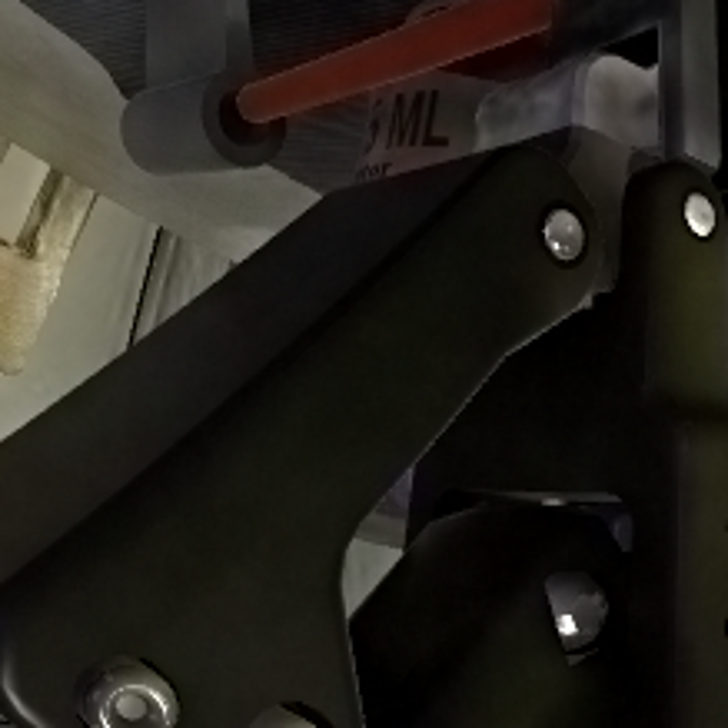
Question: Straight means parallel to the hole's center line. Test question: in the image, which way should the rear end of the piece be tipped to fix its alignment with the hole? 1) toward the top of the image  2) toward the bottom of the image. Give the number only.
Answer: 2

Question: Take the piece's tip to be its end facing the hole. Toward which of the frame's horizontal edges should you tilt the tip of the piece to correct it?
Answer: Toward the top edge

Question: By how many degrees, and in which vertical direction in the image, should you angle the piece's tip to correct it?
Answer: 2.8° up

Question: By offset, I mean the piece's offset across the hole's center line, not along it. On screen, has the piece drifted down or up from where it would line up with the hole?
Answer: Up

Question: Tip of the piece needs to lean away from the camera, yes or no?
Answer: No

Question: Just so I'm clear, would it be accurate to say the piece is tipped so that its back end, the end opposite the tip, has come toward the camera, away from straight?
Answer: Yes

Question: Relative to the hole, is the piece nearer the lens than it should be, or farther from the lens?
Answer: Nearer
